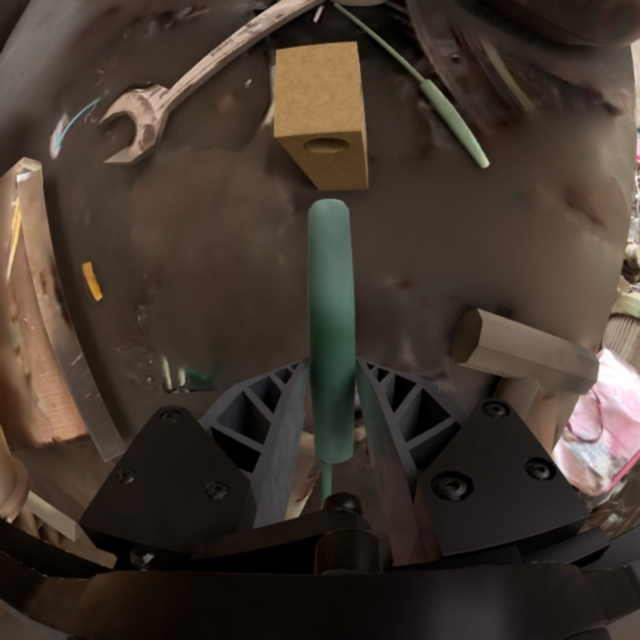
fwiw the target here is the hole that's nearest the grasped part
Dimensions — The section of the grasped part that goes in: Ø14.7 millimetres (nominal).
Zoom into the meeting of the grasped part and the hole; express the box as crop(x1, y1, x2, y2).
crop(210, 40, 460, 290)
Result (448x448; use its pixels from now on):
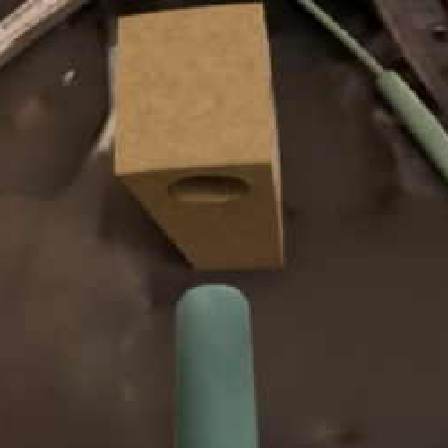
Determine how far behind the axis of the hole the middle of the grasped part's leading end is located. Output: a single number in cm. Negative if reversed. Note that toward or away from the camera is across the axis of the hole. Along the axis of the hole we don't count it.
+0.08
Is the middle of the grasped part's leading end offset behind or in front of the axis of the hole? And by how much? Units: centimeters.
0.08 cm behind
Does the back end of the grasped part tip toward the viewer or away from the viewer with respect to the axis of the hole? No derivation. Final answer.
Toward
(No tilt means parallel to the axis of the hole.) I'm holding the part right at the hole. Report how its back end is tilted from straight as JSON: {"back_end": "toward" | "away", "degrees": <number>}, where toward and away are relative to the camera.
{"back_end": "toward", "degrees": 7}
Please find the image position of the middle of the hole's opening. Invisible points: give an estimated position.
[208, 189]
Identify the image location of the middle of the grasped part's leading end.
[212, 288]
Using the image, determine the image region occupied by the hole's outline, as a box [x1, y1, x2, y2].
[166, 174, 251, 202]
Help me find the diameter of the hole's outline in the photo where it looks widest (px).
85
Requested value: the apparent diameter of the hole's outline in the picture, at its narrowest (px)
28
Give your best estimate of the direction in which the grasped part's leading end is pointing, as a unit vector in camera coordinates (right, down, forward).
[-0.02, -1.00, -0.05]
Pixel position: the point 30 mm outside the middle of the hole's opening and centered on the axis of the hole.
[211, 334]
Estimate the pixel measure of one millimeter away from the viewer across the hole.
1.6
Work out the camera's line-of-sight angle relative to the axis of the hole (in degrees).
70
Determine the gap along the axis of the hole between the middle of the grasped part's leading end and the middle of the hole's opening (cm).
2.06
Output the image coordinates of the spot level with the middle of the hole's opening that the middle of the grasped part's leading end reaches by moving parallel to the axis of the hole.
[210, 191]
